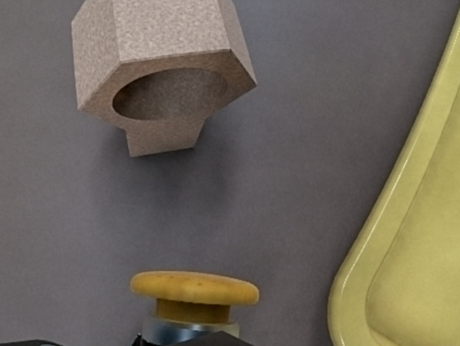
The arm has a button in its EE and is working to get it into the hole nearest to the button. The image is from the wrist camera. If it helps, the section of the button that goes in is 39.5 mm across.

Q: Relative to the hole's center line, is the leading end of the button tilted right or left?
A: Right

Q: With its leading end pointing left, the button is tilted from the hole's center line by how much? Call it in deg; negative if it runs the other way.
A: -17

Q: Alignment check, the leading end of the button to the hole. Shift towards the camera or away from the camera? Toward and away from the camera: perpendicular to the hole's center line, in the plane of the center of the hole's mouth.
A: Away
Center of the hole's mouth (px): [170, 97]
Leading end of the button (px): [196, 272]
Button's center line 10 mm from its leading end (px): [193, 304]
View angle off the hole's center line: 66°
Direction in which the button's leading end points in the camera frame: [0.09, -0.97, 0.22]
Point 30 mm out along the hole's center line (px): [185, 173]

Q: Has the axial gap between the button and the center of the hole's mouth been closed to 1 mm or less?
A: No
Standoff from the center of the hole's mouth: 65 mm
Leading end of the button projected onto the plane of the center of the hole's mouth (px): [159, 82]
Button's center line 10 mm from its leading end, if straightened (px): [202, 304]
